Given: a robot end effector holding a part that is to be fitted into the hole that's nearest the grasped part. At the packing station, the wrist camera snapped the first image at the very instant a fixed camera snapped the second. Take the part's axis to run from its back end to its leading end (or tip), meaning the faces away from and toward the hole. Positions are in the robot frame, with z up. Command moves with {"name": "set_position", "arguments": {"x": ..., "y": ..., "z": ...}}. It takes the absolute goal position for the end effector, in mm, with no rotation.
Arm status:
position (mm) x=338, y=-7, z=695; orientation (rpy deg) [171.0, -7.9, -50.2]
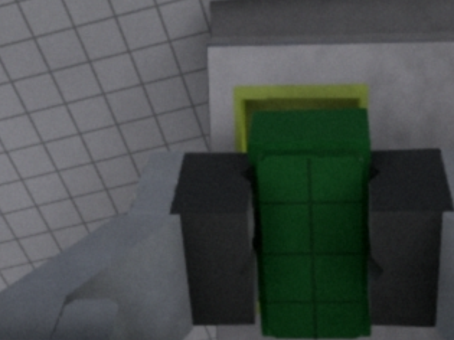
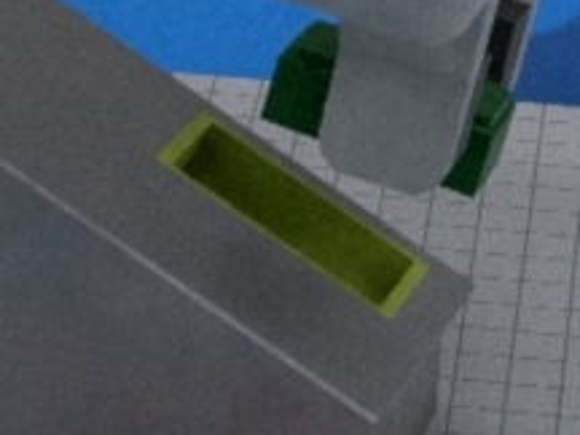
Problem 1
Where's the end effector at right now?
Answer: x=338, y=-7, z=695
